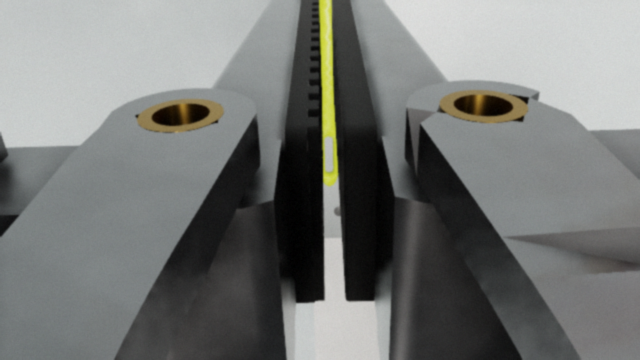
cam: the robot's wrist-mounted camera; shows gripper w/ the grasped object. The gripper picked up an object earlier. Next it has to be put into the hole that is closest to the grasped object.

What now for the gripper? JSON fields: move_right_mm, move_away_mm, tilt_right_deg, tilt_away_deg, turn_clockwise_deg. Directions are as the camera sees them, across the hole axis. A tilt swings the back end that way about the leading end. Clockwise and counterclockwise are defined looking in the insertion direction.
{"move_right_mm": 3.9, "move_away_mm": 0.5, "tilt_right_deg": 0, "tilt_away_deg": 1, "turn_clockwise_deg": 0}
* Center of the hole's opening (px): [347, 211]
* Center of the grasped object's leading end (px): [329, 185]
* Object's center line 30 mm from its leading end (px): [326, 49]
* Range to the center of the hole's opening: 12.9 cm
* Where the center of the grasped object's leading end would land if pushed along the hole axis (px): [329, 212]
